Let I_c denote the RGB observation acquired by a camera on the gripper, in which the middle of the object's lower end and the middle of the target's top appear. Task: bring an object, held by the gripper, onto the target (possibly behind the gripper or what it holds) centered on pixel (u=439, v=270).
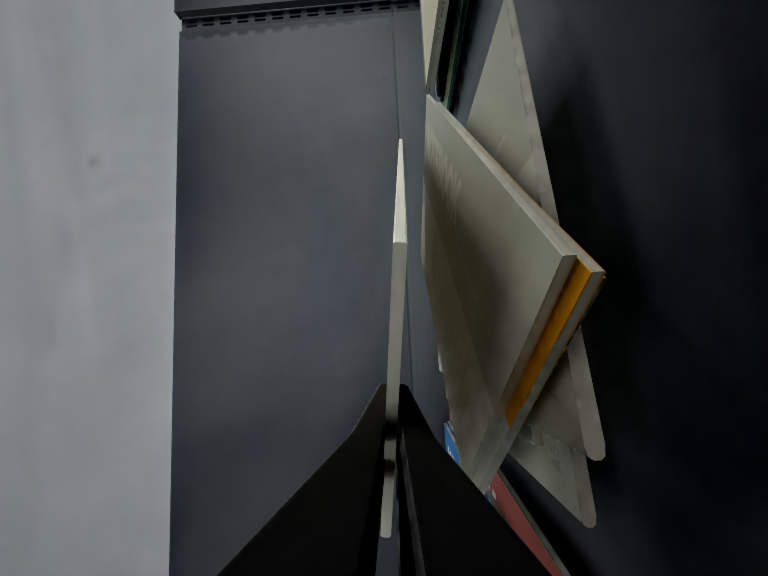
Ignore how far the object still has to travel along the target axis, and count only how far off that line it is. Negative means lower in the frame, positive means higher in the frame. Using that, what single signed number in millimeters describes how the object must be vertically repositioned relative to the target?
+6.7 mm
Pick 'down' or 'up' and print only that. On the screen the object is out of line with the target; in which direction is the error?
down
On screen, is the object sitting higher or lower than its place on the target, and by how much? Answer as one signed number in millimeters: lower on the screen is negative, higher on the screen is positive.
-6.7 mm
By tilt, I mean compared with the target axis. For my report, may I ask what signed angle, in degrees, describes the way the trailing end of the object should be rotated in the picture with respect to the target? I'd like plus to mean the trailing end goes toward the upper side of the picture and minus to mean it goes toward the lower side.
-5°
